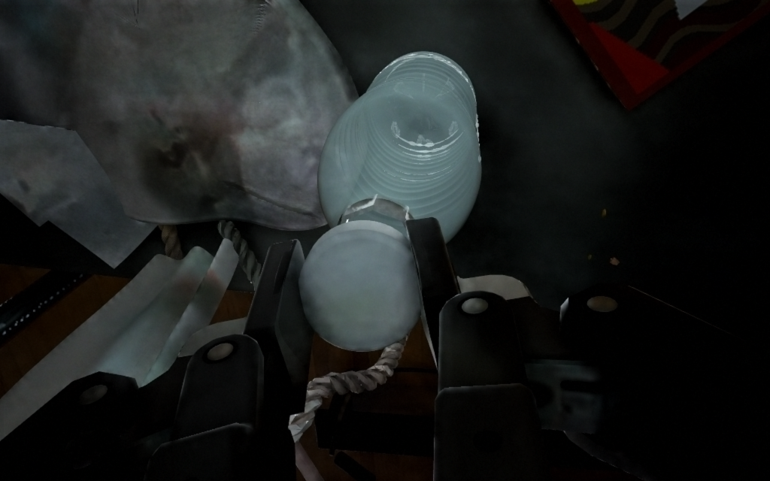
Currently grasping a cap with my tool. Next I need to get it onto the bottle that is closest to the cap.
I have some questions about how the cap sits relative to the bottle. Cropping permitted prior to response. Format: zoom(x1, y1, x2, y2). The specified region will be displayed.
zoom(230, 160, 440, 370)
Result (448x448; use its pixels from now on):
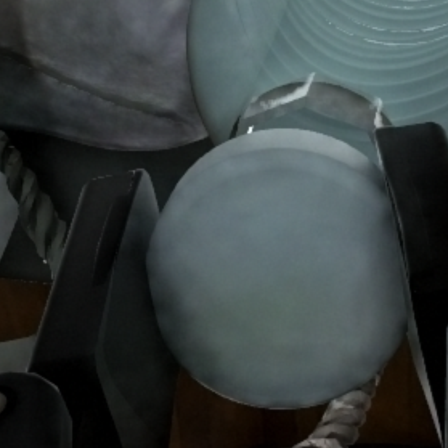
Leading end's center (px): (285, 251)
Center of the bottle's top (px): (310, 181)
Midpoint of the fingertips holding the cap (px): (281, 225)
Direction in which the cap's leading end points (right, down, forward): [0.00, -0.24, 0.97]
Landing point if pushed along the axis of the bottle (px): (311, 170)
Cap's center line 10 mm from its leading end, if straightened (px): (270, 298)
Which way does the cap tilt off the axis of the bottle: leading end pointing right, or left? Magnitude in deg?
3° left
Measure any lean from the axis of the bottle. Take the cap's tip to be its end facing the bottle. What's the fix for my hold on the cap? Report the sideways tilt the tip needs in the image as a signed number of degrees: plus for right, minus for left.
3°
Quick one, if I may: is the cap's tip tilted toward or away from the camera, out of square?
Away
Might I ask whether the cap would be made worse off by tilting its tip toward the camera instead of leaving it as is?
No
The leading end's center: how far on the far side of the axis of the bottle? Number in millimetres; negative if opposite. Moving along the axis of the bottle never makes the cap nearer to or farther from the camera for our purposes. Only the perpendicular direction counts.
-2
